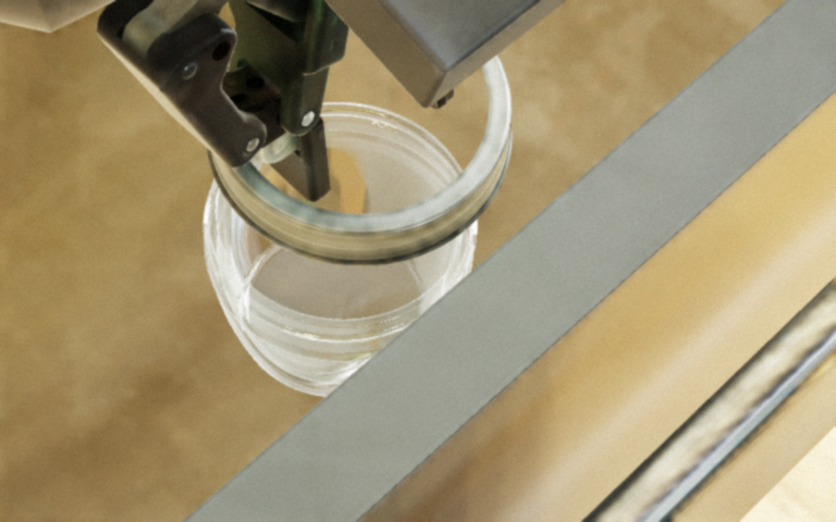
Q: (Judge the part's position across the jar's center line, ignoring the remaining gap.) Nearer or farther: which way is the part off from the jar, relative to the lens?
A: Nearer

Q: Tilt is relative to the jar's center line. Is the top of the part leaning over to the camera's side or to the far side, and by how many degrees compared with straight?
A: To the camera's side, 3.0 degrees.

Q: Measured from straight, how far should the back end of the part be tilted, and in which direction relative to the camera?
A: 3.0°, away from the camera

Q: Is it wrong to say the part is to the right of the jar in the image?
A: No
